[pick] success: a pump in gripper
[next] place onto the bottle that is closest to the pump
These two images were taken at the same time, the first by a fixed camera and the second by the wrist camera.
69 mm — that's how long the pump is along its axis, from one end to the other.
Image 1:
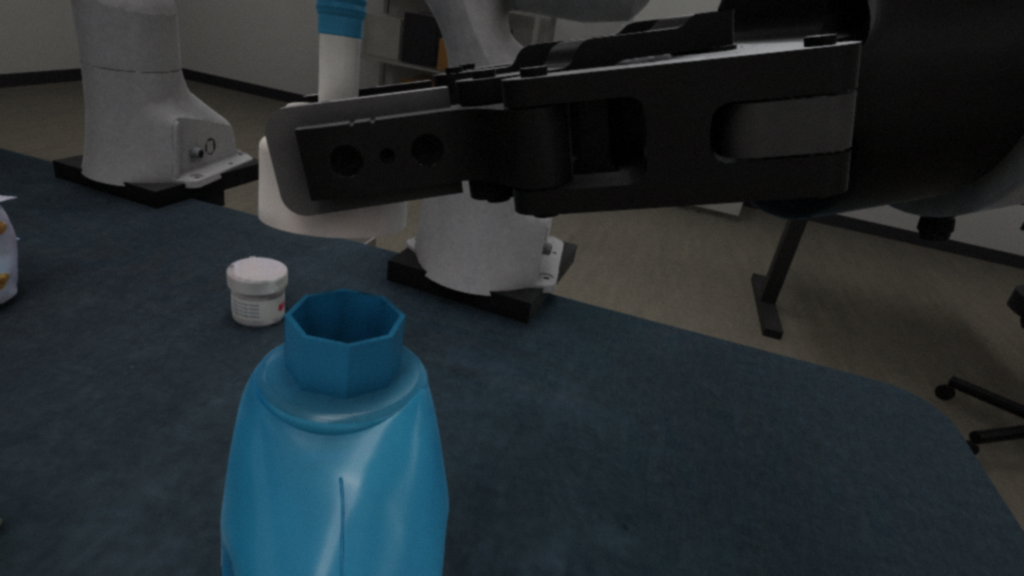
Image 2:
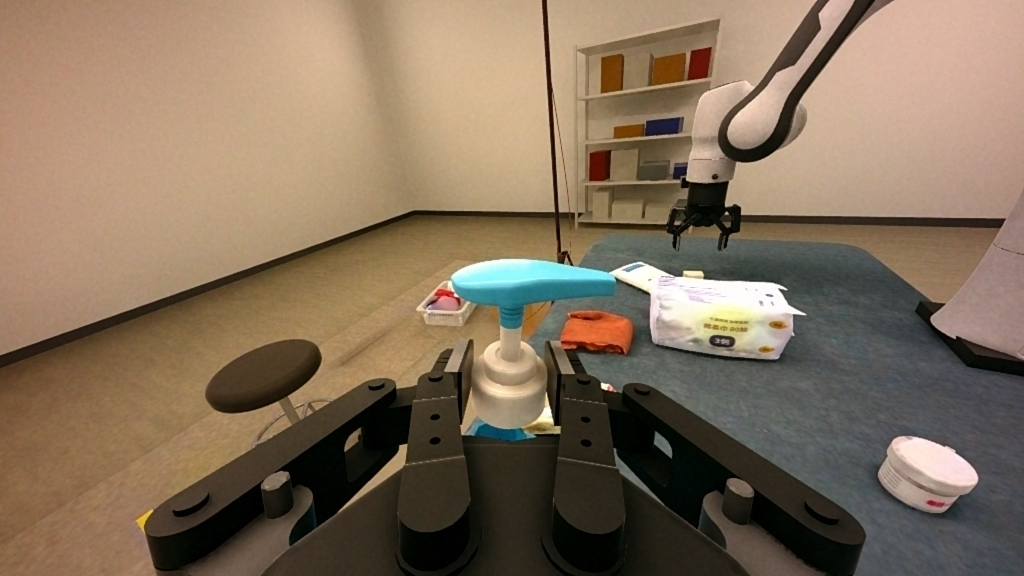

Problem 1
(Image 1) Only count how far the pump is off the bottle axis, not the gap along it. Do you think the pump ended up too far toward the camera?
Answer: No
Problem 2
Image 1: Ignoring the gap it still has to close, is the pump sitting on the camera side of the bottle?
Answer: No
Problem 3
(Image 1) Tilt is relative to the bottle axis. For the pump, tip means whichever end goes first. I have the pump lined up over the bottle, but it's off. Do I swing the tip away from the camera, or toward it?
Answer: Away from the camera.
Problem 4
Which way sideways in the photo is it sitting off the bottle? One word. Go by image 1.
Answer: left
